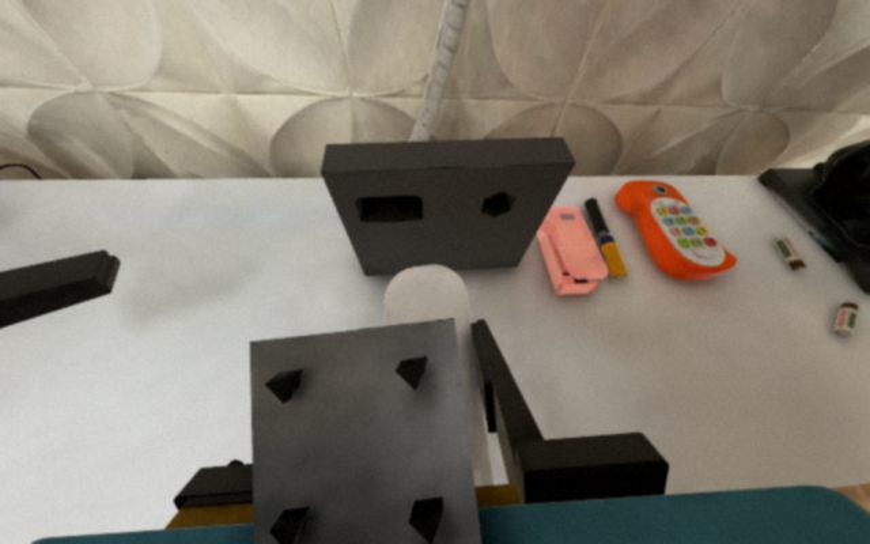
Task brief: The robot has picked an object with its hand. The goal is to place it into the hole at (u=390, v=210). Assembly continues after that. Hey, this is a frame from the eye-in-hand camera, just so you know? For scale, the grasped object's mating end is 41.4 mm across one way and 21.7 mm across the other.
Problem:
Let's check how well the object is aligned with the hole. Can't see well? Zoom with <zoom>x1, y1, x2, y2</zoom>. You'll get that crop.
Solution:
<zoom>290, 80, 580, 370</zoom>
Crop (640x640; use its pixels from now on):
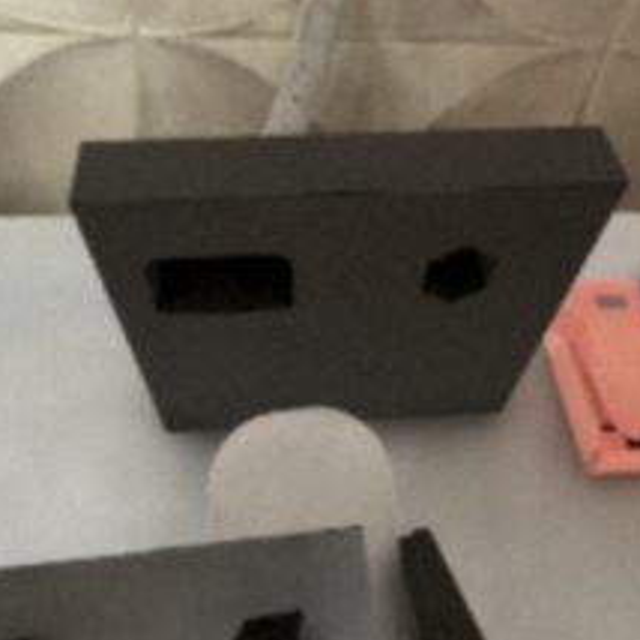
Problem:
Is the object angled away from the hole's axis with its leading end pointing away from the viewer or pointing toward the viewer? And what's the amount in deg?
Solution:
Toward, 15°
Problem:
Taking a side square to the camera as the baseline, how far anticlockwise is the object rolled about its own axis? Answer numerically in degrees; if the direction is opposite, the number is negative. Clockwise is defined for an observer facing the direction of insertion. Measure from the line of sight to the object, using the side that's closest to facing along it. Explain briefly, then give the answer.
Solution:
Across its leading end, its midline runs from (252, 423) to (339, 411)
Square to the camera, that would run from (250, 422) to (340, 412)
So it's rolled about 8° anticlockwise
Answer: 8
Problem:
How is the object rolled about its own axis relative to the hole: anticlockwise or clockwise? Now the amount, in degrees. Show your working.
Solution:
Across its leading end, its midline runs from (252, 423) to (339, 411)
Matched to the hole, that would run from (250, 421) to (339, 413)
So it's rolled about 10° anticlockwise
Answer: Anticlockwise, 10°
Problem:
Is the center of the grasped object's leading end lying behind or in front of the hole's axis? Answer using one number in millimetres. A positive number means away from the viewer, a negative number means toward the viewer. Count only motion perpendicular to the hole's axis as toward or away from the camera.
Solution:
-19.6
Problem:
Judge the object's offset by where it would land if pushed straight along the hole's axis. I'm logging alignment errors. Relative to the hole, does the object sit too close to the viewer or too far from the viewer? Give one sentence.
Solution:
It sits too close to the viewer.
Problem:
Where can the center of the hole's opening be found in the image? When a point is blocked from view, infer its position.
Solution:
(222, 287)
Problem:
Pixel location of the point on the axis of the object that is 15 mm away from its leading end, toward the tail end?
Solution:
(302, 478)
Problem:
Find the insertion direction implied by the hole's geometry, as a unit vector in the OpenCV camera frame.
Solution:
[-0.08, -0.86, 0.50]
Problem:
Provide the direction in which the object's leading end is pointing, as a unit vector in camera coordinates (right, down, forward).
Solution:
[-0.11, -0.96, 0.25]
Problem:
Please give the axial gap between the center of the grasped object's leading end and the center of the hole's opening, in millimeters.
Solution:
60.8 mm
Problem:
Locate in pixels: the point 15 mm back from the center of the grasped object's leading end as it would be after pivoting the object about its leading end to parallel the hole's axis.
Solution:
(299, 473)
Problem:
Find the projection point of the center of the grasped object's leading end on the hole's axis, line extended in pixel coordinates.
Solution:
(221, 457)
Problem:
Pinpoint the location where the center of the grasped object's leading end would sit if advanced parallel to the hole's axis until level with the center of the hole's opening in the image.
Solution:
(283, 239)
